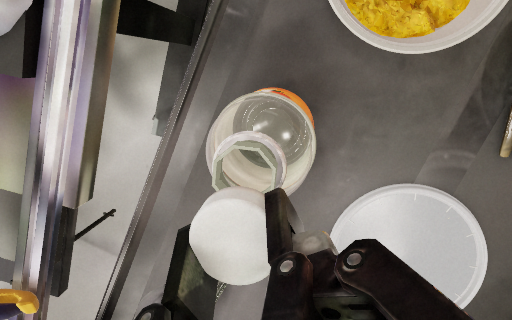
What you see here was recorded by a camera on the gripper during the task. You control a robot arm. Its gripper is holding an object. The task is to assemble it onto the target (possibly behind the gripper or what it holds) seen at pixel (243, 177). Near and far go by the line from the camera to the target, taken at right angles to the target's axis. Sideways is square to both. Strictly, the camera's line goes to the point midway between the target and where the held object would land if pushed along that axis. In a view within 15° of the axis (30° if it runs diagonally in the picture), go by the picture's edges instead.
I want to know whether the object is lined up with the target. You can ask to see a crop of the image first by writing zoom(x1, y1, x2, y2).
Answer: zoom(120, 100, 340, 320)
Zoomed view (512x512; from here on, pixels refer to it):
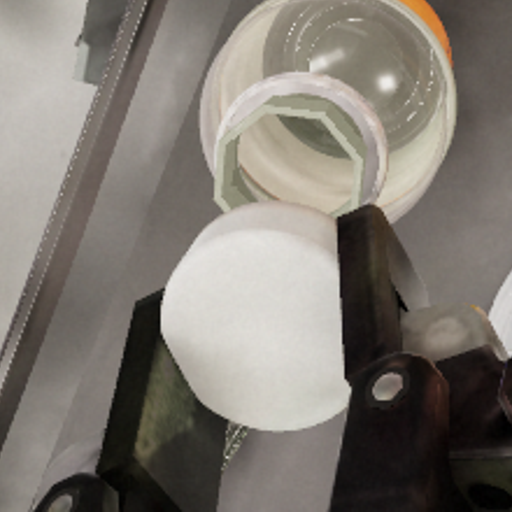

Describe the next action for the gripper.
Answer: Tilt the object's tail end 3° toward the camera, pivoting on its leading end. Shift the object 8 mm left and 12 mm toward the camera. Then push it straight on.
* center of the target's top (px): (287, 180)
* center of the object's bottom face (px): (282, 297)
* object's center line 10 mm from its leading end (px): (269, 323)
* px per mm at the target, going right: 5.4
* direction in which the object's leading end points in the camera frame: [0.16, -0.26, 0.95]
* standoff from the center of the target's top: 21 mm
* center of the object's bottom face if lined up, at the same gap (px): (267, 213)
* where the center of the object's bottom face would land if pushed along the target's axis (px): (300, 255)
